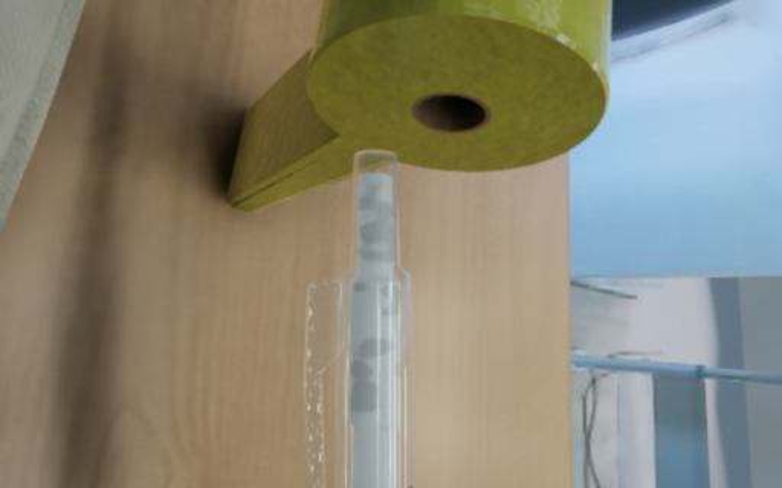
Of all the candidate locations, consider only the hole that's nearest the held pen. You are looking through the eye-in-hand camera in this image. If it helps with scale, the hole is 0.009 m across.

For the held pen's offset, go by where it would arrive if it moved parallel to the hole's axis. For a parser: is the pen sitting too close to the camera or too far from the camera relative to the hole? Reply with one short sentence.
It is too far from the camera.
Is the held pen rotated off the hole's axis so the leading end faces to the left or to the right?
Left
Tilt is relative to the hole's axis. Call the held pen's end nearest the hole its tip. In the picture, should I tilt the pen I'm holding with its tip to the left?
No
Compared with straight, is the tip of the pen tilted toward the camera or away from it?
The tip is tilted 9° toward the camera.
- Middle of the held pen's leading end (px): (375, 153)
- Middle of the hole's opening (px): (450, 114)
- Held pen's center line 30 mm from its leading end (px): (375, 386)
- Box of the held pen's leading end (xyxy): [353, 147, 397, 158]
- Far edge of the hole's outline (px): (446, 130)
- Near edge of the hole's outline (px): (455, 95)
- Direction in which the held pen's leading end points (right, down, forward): [0.00, -1.00, 0.09]
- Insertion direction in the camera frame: [0.13, -0.96, 0.24]
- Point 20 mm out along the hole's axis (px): (434, 262)
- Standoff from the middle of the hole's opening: 6.0 mm
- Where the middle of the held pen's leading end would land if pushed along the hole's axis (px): (381, 112)
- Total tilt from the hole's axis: 12°
